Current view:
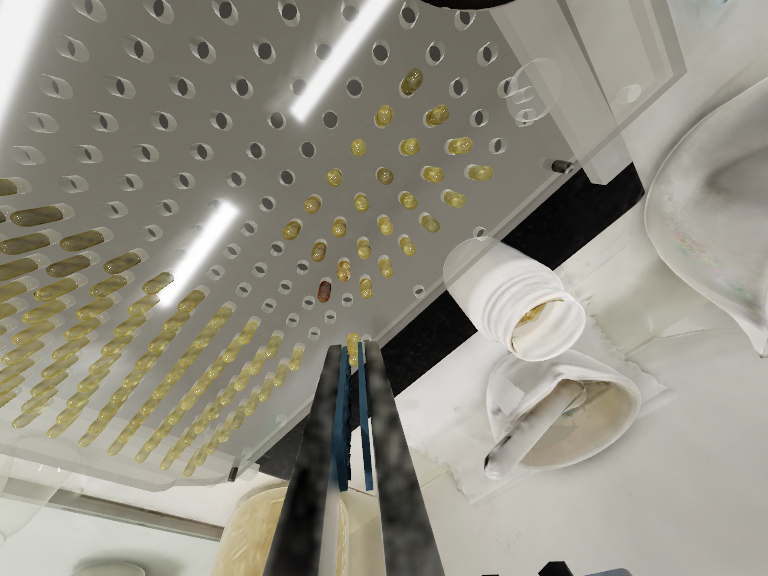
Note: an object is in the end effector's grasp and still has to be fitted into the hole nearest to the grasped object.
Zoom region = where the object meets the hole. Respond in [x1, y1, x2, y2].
[290, 270, 410, 390]
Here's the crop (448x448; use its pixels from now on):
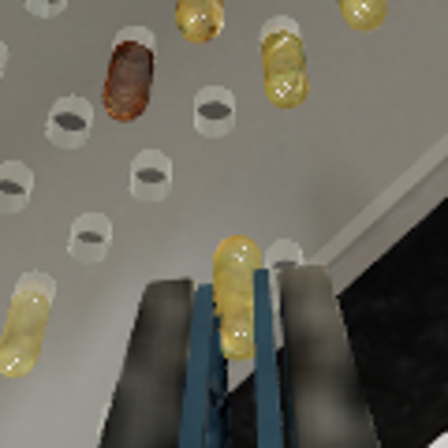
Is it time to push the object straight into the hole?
No. Move the object 3.2 mm to the left and 3.5 mm nearer to the camera. Then guide it straight in.
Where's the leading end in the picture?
[237, 244]
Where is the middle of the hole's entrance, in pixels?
[214, 120]
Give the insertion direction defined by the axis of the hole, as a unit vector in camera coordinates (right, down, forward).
[-0.12, -0.45, 0.88]
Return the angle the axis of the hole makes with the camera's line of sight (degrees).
30°
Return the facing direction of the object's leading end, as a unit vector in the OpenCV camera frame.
[-0.13, -0.46, 0.88]
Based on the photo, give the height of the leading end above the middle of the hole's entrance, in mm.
26.1 mm
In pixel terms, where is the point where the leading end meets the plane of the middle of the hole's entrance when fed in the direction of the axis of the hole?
[235, 139]
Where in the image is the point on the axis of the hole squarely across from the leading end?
[212, 222]
